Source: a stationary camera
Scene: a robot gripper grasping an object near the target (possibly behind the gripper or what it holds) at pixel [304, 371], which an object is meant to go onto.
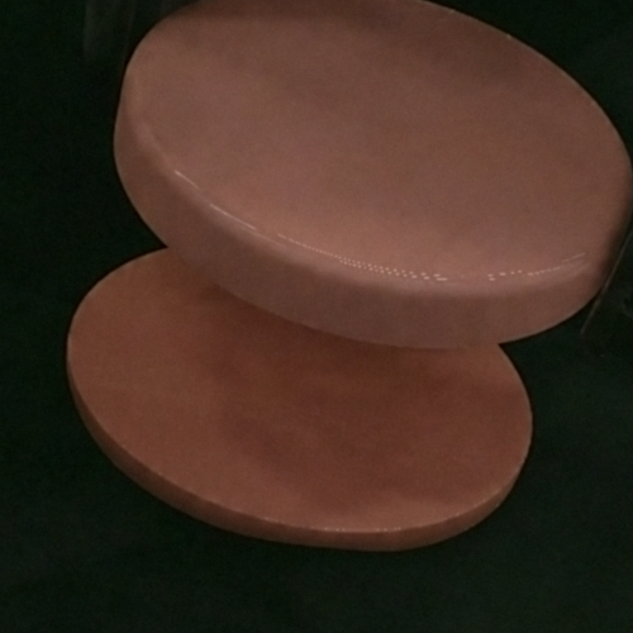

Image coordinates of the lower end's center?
[369, 178]
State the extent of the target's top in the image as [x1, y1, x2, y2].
[65, 238, 533, 531]
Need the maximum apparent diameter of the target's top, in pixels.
476 px
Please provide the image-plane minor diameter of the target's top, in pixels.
278 px
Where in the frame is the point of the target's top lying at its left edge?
[73, 311]
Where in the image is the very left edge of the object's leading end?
[121, 109]
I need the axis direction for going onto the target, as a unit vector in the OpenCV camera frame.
[-0.23, 0.81, 0.54]
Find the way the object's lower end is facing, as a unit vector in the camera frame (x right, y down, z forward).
[-0.23, 0.76, 0.61]
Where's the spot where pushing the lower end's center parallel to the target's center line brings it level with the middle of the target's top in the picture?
[314, 388]
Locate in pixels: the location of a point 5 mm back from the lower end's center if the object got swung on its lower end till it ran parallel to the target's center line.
[379, 139]
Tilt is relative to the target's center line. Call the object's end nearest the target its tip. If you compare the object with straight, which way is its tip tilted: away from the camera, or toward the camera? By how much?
Away from the camera, 5 degrees
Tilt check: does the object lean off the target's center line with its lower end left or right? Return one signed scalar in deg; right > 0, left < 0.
-1
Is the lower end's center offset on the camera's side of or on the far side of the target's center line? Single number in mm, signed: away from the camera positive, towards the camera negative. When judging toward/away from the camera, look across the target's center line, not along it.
-3
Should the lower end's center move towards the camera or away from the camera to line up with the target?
Away
